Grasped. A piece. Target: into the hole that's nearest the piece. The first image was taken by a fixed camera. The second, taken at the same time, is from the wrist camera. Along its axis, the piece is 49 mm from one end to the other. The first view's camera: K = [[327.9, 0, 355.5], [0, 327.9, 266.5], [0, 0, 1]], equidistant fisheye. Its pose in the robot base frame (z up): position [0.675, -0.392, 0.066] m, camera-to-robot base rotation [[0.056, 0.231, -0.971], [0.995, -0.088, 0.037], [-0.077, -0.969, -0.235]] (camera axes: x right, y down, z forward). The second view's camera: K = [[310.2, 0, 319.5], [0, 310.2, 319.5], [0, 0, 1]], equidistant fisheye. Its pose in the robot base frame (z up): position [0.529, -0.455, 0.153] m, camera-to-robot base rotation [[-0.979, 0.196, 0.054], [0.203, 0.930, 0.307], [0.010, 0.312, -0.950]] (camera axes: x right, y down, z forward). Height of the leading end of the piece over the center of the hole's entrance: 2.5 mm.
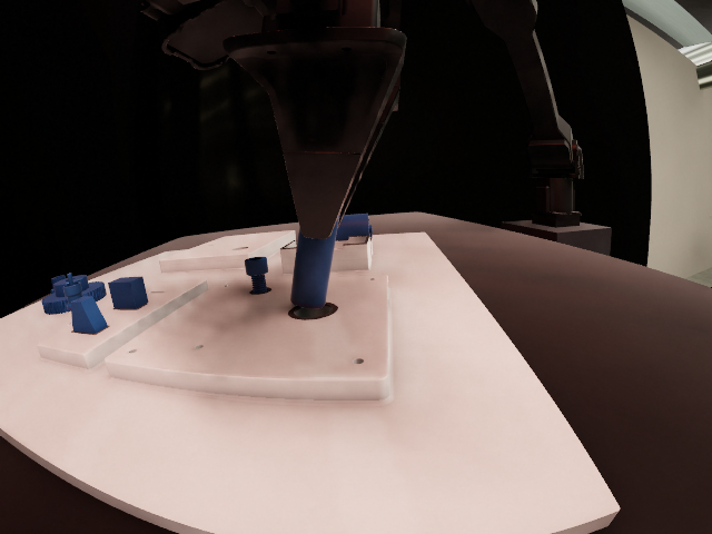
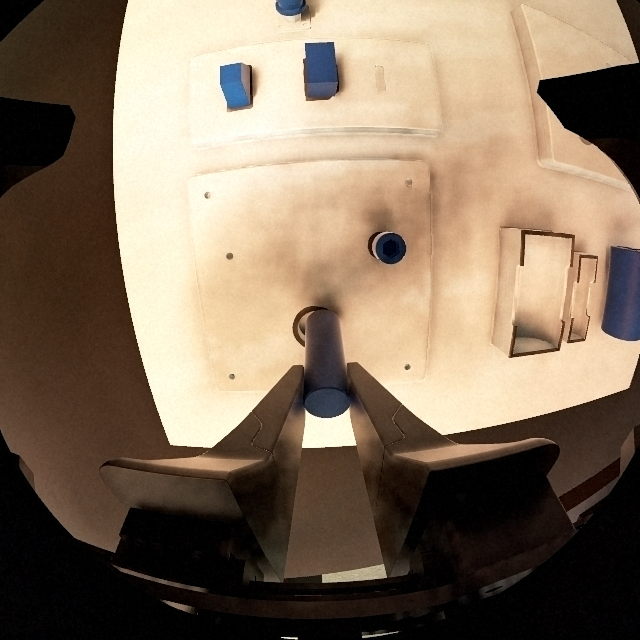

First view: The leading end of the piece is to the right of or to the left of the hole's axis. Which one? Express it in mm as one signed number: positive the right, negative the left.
-2.0
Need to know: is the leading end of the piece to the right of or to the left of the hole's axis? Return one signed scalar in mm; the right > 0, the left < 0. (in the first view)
-2.0
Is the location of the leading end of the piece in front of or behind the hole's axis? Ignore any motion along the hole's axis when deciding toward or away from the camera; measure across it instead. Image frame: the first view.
Behind
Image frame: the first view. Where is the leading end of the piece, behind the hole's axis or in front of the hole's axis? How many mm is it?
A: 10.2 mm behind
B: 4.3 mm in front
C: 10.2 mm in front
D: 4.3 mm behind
D
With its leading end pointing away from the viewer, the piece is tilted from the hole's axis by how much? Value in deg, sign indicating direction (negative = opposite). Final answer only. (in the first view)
4.2
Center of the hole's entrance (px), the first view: (313, 310)
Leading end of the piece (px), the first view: (307, 302)
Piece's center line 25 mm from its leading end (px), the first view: (315, 248)
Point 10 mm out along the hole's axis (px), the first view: (310, 288)
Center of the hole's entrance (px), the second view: (315, 328)
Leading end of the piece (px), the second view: (323, 323)
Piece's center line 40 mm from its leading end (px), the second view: (326, 385)
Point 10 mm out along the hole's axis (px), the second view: (315, 336)
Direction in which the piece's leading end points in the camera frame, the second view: [-0.02, -0.54, 0.84]
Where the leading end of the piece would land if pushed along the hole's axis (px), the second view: (323, 322)
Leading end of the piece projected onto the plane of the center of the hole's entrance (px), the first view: (308, 307)
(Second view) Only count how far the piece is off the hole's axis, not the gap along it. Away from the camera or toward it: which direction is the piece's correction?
Away from the camera.
